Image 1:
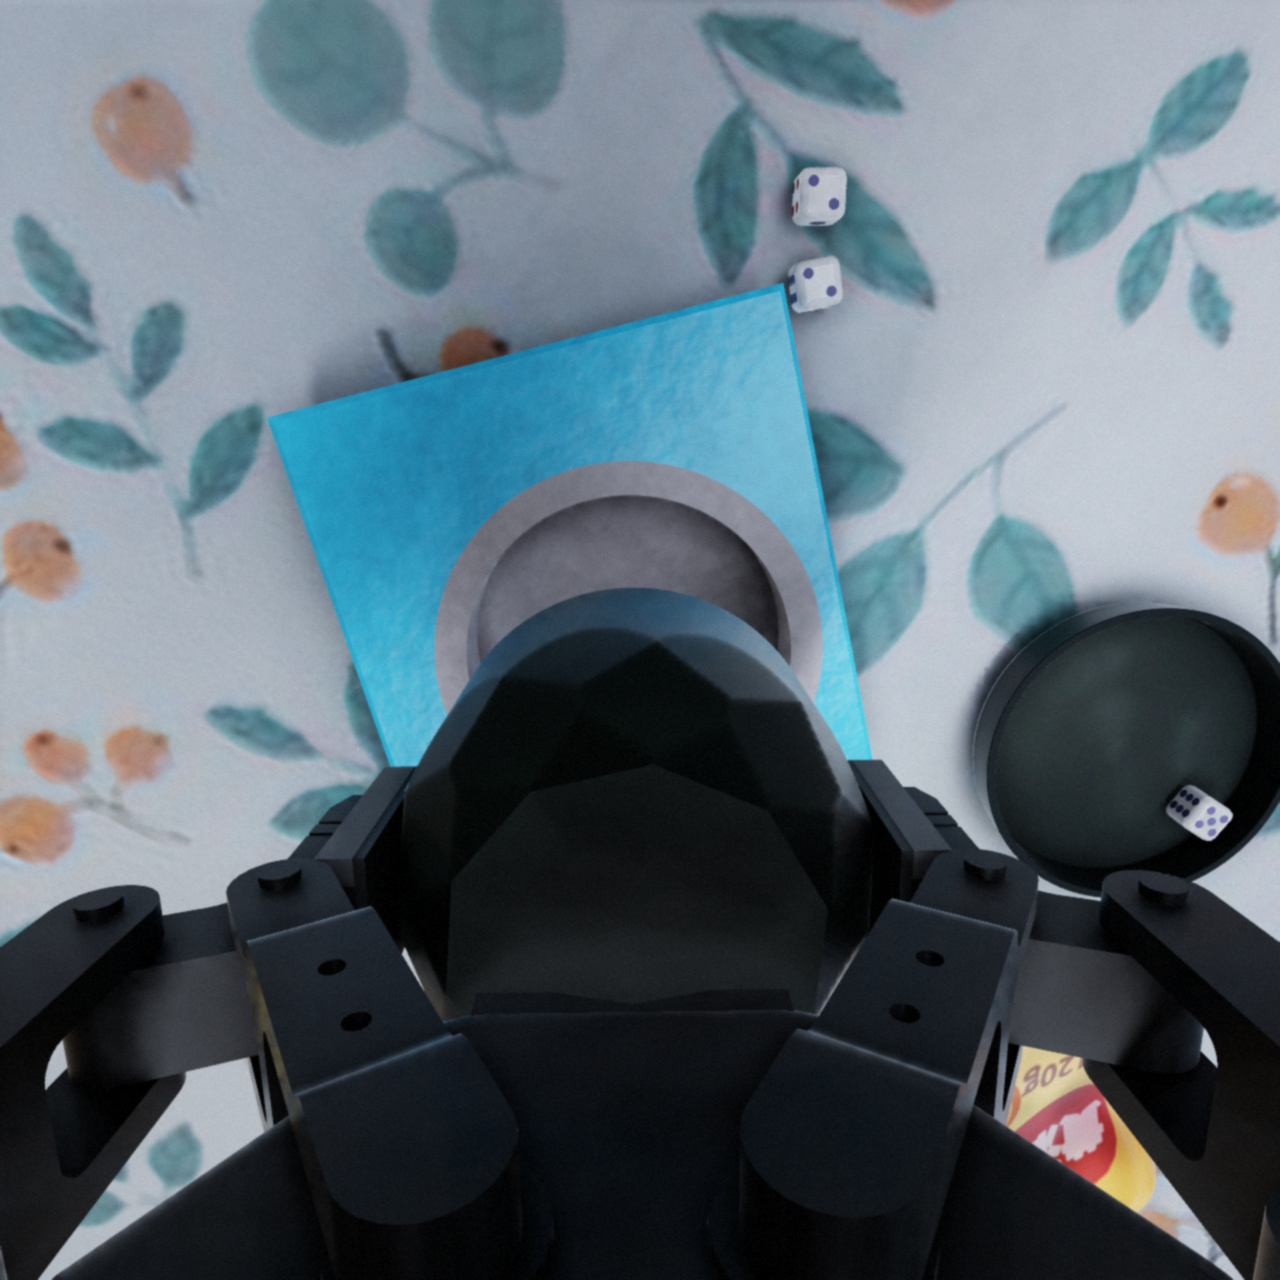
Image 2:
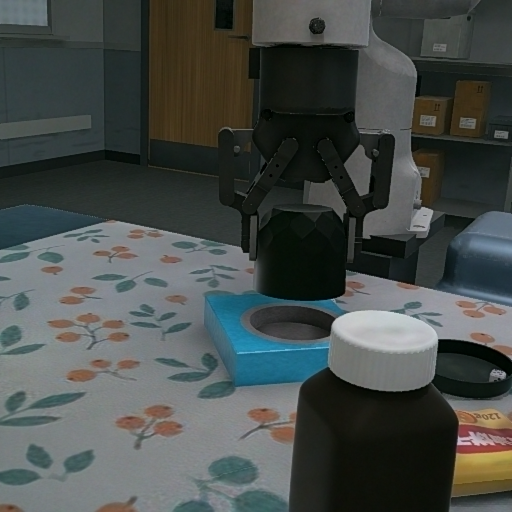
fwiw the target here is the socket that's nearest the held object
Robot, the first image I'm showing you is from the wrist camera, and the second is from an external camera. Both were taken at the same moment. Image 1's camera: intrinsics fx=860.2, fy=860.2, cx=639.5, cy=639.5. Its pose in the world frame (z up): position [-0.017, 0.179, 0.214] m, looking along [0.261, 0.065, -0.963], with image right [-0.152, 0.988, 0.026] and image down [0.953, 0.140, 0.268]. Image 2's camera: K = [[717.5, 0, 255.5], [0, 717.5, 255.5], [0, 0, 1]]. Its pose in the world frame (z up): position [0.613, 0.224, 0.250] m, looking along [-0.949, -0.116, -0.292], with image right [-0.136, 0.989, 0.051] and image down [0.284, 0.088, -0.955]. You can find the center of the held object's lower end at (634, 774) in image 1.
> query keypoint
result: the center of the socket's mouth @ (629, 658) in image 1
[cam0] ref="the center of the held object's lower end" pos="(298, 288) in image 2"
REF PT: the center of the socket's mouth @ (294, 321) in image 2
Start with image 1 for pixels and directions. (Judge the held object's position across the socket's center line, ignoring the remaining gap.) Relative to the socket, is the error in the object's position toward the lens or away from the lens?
Away from the lens
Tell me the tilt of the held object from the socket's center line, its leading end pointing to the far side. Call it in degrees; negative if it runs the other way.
+5.1
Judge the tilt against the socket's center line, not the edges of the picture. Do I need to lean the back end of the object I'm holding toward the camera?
No.
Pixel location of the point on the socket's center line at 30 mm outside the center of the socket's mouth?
(631, 700)
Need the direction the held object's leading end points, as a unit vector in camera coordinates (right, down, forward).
[-0.01, -0.18, 0.98]
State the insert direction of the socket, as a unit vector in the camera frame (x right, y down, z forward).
[-0.03, -0.27, 0.96]
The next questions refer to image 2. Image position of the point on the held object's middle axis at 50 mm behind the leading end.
(301, 228)
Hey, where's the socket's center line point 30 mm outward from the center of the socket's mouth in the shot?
(296, 288)
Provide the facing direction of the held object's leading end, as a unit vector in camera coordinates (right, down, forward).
[-0.03, 0.98, 0.21]
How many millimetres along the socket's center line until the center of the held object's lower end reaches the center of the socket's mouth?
35 mm
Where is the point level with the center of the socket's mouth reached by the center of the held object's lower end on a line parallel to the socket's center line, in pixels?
(296, 328)
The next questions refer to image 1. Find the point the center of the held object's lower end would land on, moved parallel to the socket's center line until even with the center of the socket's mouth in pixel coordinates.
(631, 713)
